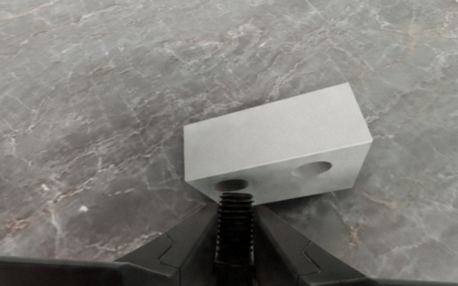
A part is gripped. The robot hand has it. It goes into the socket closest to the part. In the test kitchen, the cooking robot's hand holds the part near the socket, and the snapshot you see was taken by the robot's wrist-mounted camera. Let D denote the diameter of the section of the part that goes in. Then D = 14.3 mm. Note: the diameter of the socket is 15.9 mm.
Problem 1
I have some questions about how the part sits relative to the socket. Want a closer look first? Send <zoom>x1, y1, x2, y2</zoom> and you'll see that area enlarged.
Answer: <zoom>150, 106, 330, 286</zoom>
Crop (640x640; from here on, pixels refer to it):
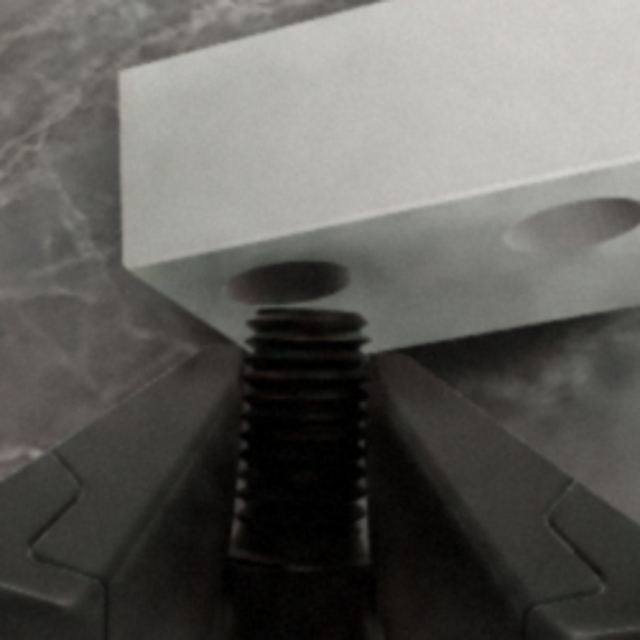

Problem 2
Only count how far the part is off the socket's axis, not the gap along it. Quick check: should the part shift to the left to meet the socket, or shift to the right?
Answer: It should shift to the left.

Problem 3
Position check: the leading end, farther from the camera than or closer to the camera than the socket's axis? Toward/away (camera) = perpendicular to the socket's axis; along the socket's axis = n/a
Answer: closer

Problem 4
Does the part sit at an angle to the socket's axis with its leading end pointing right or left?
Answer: right

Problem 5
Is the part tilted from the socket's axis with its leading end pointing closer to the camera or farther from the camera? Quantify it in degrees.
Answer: closer, 13°

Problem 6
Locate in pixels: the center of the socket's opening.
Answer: (288, 284)

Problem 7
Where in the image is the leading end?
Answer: (308, 311)

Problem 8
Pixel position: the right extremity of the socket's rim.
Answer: (353, 276)

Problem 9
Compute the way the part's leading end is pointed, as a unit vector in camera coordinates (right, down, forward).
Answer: [0.05, -0.97, 0.26]

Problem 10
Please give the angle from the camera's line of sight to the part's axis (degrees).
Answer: 86°

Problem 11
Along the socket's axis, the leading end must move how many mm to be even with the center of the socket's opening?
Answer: 5.1 mm

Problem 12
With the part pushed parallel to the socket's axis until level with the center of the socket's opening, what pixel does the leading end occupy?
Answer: (303, 269)

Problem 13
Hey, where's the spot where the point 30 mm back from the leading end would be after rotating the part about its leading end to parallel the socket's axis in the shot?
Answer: (344, 609)

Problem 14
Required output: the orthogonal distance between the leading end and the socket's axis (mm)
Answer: 5.2 mm
